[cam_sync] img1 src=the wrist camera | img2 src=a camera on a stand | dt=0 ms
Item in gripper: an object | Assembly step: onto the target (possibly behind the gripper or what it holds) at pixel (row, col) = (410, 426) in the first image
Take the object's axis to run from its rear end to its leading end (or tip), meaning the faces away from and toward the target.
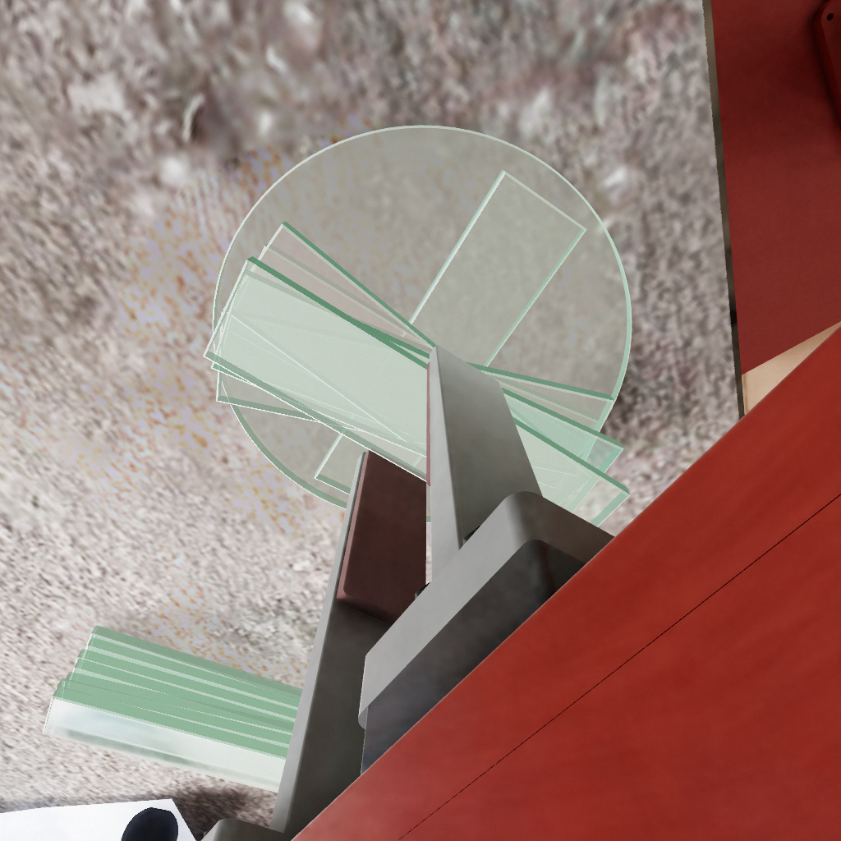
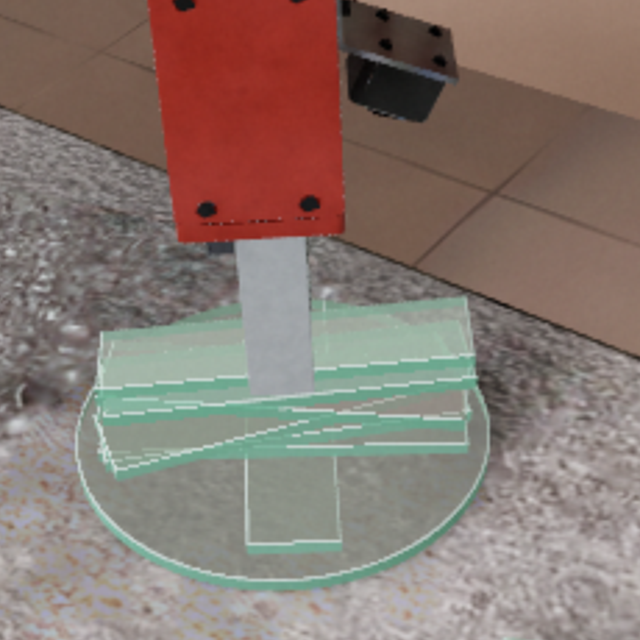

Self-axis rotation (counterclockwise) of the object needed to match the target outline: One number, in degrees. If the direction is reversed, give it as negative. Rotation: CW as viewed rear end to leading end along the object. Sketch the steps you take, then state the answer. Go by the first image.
Across its leading end, its midline runs from (230, 305) to (592, 520)
Matched to the target, that would run from (222, 326) to (606, 505)
So it's rolled about 6° clockwise
Final answer: 6
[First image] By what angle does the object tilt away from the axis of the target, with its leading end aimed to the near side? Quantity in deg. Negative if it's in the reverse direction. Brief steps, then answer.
If it were straight, the object would be seen about 29° from end-on
It's seen about 27° from end-on
Its rear end leans 29 - 27 = 2° to the near side, so its leading end points to the far side
Final answer: -2
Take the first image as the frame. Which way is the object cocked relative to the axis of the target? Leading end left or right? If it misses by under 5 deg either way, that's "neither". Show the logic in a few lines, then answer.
Leading end at (426, 421)
10 mm back along its center line: (424, 438)
If it were straight, that would be at (426, 439)
The difference has a component of 2.3 px left
At about 3.76 px/mm, that's 2.3 / 3.76 = 0.6 mm
Its rear end leans asin(0.6 / 10) = 3° that way, so its leading end points right
Final answer: neither
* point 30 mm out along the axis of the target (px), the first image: (427, 468)
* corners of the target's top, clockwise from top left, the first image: (239, 271), (625, 448), (570, 518), (208, 369)
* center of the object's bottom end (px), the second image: (282, 353)
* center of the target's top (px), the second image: (282, 367)
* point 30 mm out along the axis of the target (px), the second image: (278, 296)
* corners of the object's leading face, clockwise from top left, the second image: (103, 341), (466, 306), (475, 365), (97, 400)
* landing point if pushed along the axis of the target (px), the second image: (282, 367)
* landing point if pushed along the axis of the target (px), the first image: (425, 411)
